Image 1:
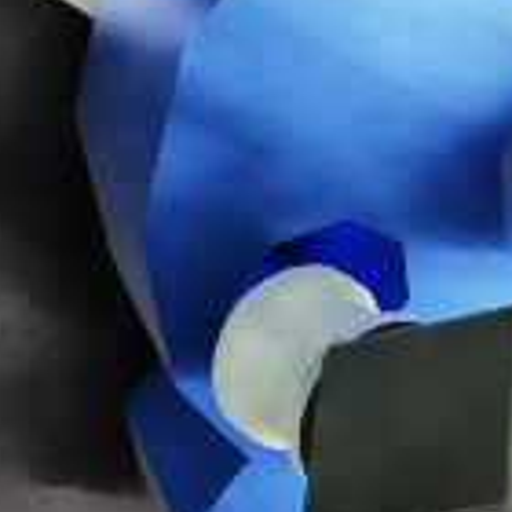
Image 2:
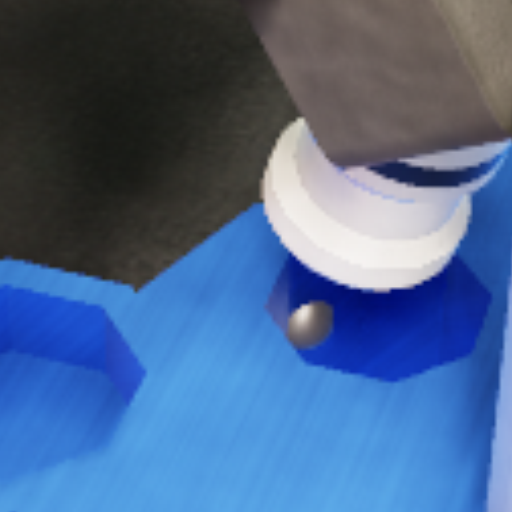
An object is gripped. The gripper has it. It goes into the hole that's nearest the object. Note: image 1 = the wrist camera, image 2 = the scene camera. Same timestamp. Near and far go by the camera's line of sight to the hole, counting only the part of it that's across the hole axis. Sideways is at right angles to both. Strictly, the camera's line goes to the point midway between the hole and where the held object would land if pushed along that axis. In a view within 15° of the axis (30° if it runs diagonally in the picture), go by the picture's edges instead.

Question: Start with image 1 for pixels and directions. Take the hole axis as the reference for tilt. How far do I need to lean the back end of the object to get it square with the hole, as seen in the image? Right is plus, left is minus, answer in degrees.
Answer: -17.0°

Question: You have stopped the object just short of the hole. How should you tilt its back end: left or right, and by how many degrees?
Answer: Left, 17.0°

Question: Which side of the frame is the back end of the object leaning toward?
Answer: Right

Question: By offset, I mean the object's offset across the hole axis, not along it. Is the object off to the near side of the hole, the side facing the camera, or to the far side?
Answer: near

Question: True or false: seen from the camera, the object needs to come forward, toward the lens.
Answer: False

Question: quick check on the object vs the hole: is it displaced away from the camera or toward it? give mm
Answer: toward the camera, 2.5 mm

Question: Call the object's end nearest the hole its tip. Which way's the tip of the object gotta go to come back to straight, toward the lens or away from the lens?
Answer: Toward

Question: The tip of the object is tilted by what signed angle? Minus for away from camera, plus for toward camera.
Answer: -3.8°

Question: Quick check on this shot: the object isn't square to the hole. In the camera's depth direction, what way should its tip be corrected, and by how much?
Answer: Toward the camera, 3.8°

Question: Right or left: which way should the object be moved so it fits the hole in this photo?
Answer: right

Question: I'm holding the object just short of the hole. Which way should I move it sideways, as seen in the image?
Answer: Right.
